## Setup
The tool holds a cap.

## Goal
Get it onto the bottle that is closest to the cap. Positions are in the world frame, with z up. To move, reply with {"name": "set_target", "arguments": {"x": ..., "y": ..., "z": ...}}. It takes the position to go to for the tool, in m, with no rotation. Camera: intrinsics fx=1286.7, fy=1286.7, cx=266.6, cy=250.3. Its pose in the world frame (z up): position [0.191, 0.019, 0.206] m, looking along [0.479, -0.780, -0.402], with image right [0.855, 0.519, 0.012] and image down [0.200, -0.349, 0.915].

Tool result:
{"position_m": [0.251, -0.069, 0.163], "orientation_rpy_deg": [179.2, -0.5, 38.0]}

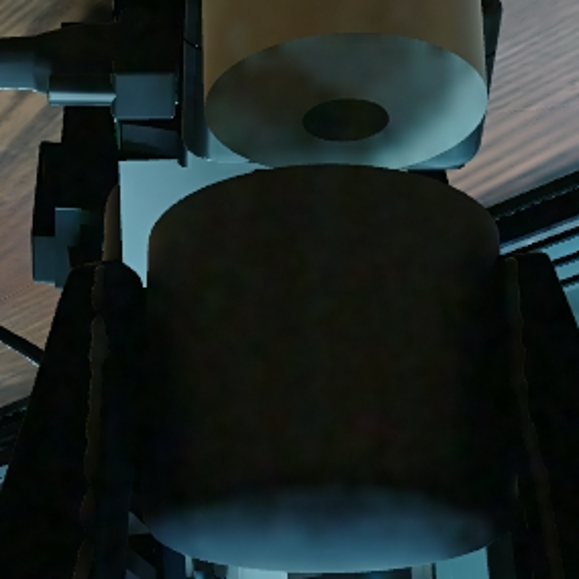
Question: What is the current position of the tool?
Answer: [0.251, -0.069, 0.163]
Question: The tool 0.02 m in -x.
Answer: {"name": "set_target", "arguments": {"x": 0.231, "y": -0.069, "z": 0.163}}
